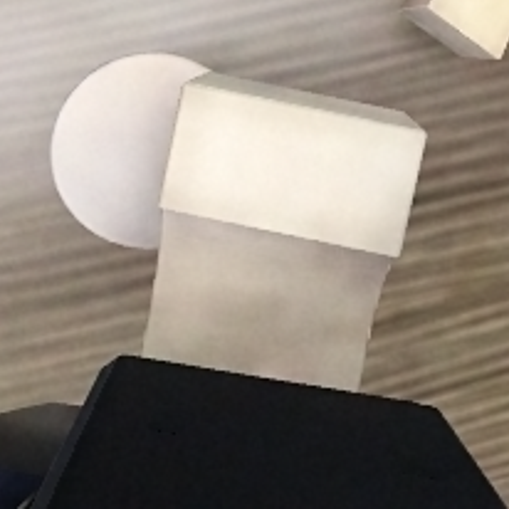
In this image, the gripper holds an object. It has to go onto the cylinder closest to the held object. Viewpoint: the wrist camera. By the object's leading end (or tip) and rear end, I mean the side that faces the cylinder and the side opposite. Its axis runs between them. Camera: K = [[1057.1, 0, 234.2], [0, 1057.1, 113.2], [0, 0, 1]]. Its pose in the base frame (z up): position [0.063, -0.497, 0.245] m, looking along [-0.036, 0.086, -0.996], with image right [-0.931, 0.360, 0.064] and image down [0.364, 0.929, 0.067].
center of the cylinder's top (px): [151, 152]
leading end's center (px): [261, 301]
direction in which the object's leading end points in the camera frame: [0.07, -0.07, 1.00]
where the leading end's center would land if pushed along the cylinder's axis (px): [258, 291]
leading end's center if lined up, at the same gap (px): [151, 156]

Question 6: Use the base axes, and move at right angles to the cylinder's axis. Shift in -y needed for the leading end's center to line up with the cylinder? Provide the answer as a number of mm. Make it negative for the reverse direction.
25.4

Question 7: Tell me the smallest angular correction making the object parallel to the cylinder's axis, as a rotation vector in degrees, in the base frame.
[-2, -7, 0]

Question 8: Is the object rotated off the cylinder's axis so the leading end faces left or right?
right

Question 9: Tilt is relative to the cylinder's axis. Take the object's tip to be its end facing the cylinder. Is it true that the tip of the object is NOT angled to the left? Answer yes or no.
yes

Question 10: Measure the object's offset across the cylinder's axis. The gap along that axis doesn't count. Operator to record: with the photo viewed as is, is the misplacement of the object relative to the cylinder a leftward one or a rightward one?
Rightward

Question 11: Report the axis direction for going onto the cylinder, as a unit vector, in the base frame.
[0.00, 0.00, -1.00]

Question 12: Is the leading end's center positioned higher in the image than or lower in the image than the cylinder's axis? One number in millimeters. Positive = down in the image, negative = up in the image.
21.1

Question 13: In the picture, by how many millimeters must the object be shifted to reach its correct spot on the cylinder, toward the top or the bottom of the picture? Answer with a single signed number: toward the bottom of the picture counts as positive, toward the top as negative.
-21.1 mm
